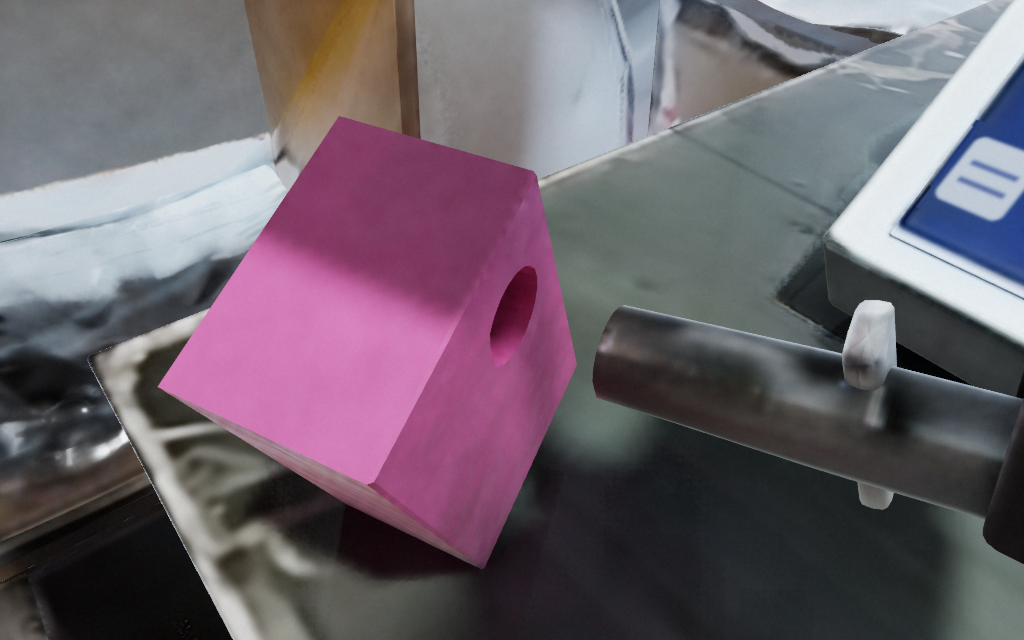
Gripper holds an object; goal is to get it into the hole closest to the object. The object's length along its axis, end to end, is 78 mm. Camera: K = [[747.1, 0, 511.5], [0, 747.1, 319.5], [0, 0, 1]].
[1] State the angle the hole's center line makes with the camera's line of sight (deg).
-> 71.5°
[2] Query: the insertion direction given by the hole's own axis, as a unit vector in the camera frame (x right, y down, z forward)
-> [-0.89, -0.32, 0.32]
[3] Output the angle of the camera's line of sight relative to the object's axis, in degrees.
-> 70.4°
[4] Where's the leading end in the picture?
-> [611, 351]
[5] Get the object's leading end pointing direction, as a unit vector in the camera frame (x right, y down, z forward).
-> [-0.86, -0.23, 0.46]
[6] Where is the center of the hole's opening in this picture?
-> [513, 316]
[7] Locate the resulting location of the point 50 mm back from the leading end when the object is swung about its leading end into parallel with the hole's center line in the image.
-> [937, 467]
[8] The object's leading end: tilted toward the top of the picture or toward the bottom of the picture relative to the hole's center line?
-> down
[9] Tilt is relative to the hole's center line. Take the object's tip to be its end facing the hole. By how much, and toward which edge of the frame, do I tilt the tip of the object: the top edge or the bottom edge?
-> 4.1° toward the top edge
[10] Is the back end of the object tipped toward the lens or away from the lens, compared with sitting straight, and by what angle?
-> Toward the lens, 9.0°
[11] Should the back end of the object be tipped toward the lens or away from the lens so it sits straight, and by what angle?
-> Away from the lens, 9.0°
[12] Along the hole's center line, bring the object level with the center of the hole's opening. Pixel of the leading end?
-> [513, 316]
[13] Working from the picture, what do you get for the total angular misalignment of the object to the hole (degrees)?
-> 9.9°
